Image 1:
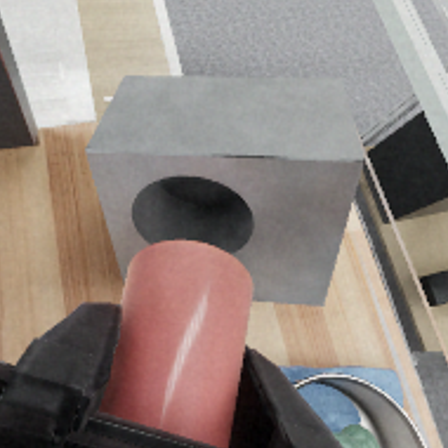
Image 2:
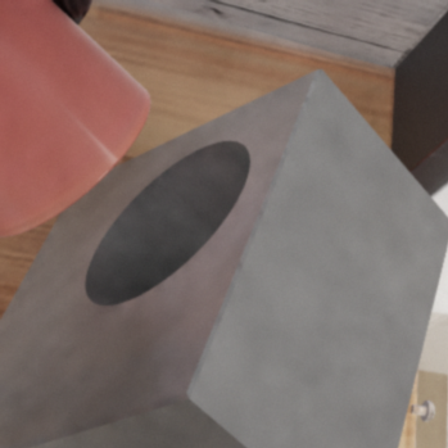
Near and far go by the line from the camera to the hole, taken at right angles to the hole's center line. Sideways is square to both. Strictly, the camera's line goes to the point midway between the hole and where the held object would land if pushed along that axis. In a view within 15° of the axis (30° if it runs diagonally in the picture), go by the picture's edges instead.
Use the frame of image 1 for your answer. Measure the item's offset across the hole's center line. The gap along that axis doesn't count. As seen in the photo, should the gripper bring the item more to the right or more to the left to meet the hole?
It should bring it more to the left.
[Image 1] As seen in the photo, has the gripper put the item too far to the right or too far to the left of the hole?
It has put it too far to the right.
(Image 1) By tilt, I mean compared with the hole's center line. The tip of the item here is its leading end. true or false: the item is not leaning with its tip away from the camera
false
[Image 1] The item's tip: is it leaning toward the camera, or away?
away
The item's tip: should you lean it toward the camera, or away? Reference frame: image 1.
toward
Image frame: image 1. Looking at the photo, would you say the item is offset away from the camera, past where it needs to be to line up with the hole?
Yes
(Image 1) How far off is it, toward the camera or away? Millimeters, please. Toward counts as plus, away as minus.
-4.6 mm
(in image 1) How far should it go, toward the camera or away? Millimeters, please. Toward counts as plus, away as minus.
+4.6 mm
